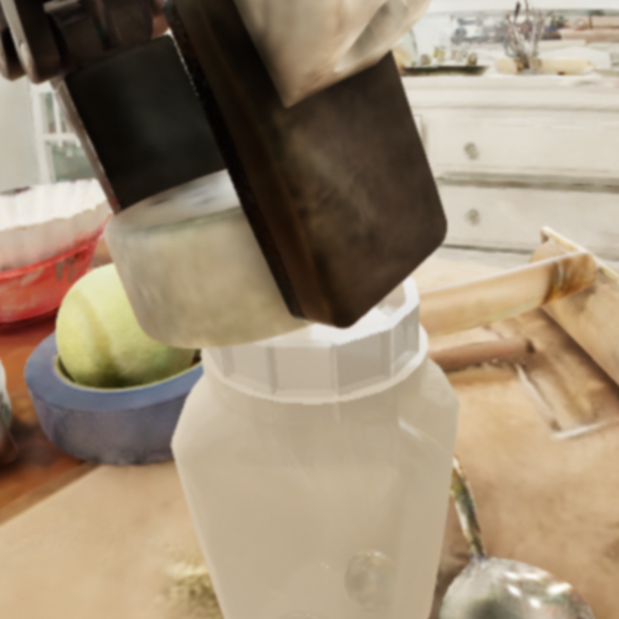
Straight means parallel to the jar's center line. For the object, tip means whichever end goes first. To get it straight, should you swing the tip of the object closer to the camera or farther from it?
farther

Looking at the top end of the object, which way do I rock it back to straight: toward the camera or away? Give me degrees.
Toward the camera, 3°

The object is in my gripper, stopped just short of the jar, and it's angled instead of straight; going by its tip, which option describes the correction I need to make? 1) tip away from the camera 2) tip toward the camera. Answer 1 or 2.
1

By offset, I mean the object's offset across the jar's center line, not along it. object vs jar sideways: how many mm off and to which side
5.9 mm, left

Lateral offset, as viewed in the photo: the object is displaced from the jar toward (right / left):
Left

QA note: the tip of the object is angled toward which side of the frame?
Right

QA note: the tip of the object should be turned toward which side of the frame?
Left

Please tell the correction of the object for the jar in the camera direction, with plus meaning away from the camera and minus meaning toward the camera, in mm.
+6.7 mm

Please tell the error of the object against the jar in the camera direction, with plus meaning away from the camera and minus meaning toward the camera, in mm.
-6.7 mm

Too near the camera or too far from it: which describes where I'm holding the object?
Too near the camera.
